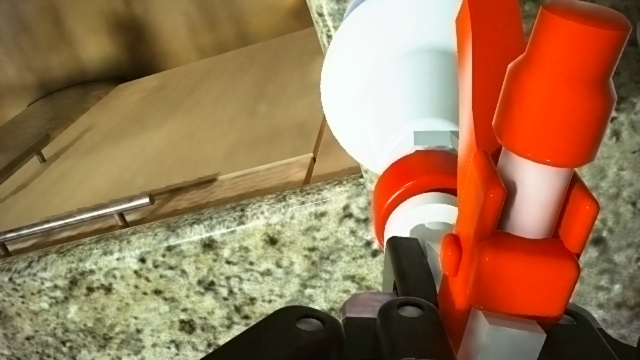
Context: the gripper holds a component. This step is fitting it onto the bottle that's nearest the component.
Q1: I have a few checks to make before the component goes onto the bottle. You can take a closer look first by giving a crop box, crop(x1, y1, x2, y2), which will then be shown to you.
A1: crop(250, 0, 610, 360)
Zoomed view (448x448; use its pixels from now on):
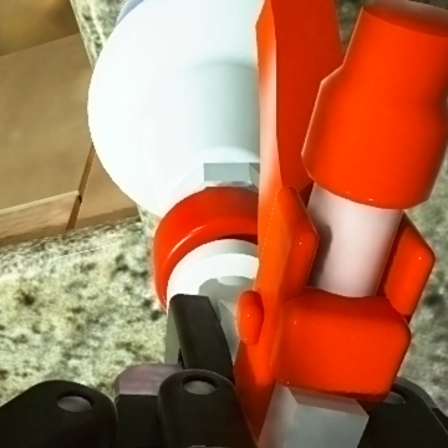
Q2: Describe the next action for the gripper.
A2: Tilt the component's back end 4° left and 4° to the near side, pivoting on its leading end. Shift the component 0.001 m right and 0.003 m to the near side. Then push it straight on.
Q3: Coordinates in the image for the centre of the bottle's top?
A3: (226, 230)
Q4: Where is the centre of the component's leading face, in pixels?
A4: (222, 248)
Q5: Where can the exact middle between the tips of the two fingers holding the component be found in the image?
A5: (237, 342)
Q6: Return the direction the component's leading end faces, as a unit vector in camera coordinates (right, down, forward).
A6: [0.03, -0.50, 0.86]
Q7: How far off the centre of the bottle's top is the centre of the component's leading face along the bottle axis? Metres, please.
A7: 0.003 m
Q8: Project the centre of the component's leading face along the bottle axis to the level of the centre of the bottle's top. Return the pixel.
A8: (221, 243)
